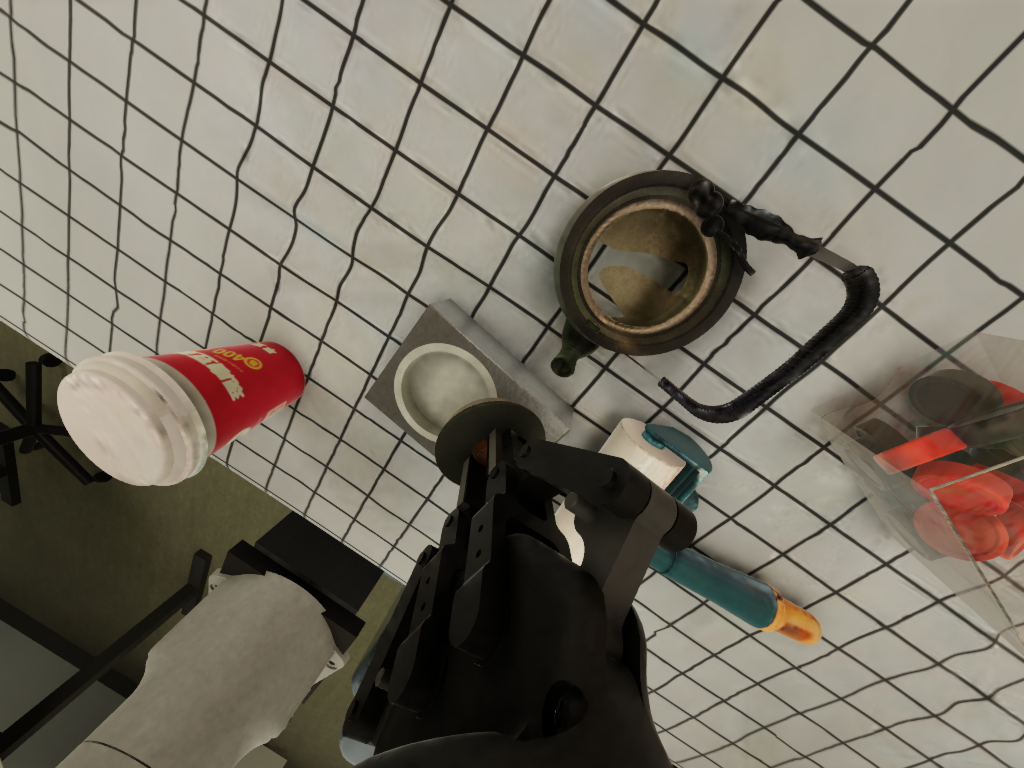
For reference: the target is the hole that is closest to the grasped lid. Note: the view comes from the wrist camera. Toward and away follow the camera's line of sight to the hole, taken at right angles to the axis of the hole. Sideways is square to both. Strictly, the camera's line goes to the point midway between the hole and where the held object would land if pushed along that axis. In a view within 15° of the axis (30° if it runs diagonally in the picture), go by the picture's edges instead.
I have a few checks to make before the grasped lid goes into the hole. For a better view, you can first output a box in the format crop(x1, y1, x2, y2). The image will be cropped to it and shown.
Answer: crop(340, 280, 720, 660)
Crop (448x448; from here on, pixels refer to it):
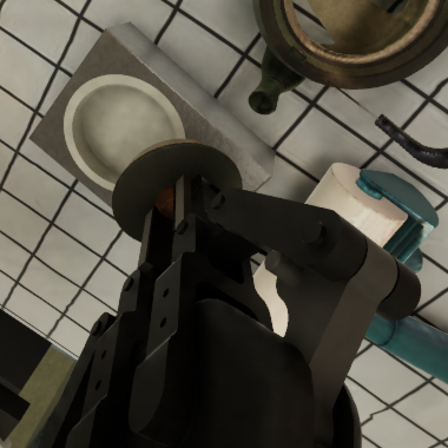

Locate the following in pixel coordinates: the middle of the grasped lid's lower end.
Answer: (175, 182)

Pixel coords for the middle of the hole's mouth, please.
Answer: (123, 137)

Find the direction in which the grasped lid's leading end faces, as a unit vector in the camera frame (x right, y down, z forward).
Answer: [-0.22, -0.50, 0.84]

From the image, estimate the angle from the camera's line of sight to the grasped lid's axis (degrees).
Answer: 40

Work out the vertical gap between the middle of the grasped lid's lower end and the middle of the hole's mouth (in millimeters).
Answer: 28

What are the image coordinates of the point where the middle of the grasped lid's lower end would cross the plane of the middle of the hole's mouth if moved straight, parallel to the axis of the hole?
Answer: (188, 158)

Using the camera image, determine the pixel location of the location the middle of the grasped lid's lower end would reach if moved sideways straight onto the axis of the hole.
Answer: (101, 158)

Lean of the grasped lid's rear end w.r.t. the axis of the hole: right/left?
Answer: right

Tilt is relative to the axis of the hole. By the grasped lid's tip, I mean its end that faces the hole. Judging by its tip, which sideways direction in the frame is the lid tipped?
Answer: Left

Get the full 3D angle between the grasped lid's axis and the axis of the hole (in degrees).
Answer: 27
